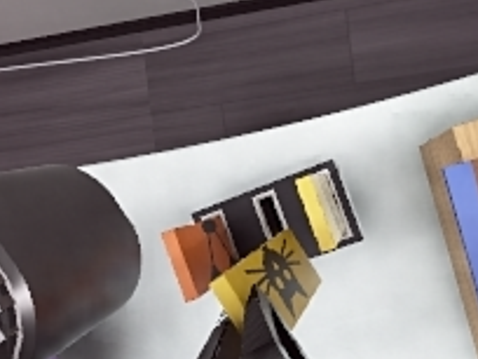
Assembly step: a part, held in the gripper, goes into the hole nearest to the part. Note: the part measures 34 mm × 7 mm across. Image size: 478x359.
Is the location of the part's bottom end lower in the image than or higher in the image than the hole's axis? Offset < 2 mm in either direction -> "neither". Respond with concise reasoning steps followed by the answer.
Leading end at (300, 257), hole at (274, 226)
Gap along the axis ≈ 22.2 mm
Pushed straight in, it lands at (305, 250)
Its miss has a component of 23.8 px toward the bottom of the picture
Scale that way ≈ 1.7 px/mm
Offset = 23.8 / 1.7 = 14.0 mm
Answer: lower
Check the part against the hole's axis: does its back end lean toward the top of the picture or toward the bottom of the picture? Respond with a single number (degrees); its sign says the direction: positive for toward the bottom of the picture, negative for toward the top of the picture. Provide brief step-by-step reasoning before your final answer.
Leading end at (300, 257)
50 mm back along its center line: (274, 285)
If it were straight, that would be at (284, 276)
The difference has a component of 8.8 px toward the bottom of the picture
At about 2.3 px/mm, that's 8.8 / 2.3 = 3.8 mm
Its back end leans asin(3.8 / 50) = 4° that way, so its leading end points toward the top of the picture
Answer: 4
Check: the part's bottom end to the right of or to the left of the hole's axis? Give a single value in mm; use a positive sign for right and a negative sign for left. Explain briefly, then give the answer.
Leading end at (300, 257), hole at (274, 226)
Gap along the axis ≈ 22.2 mm
Pushed straight in, it lands at (305, 250)
Its miss has a component of 31.0 px right
Scale that way ≈ 1.68 px/mm
Offset = 31.0 / 1.68 = 18.5 mm
Answer: 18.5
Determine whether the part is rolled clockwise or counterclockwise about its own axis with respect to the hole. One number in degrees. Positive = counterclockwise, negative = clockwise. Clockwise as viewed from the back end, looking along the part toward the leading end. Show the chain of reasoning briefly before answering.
Across its leading end, its midline runs from (283, 230) to (317, 284)
Matched to the hole, that would run from (288, 227) to (312, 286)
So it's rolled about 11° counterclockwise
Answer: 11
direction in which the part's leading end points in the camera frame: [0.23, -0.10, 0.97]
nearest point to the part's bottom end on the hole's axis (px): (266, 230)
